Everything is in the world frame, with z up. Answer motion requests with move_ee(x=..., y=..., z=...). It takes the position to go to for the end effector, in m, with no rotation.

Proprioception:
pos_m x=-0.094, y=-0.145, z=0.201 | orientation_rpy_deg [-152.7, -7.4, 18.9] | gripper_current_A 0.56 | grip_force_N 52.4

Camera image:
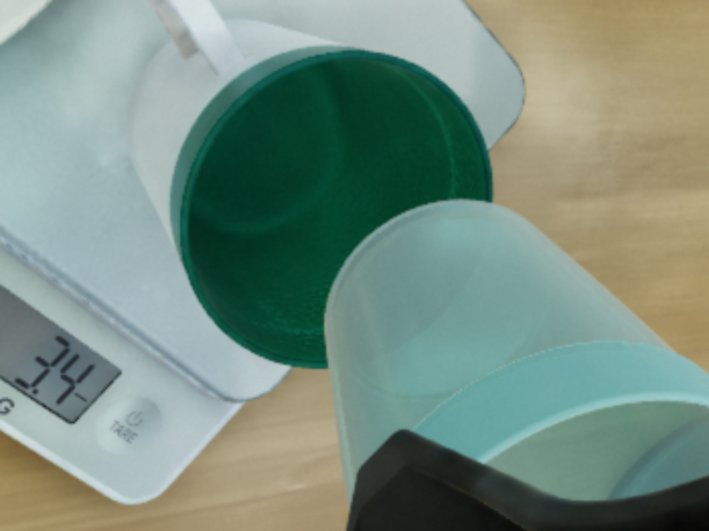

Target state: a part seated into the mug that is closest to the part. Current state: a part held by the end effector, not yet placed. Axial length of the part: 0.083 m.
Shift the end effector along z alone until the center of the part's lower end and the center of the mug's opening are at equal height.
move_ee(x=-0.094, y=-0.145, z=0.191)
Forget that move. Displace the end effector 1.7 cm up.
move_ee(x=-0.094, y=-0.145, z=0.218)
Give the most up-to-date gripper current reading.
0.56 A
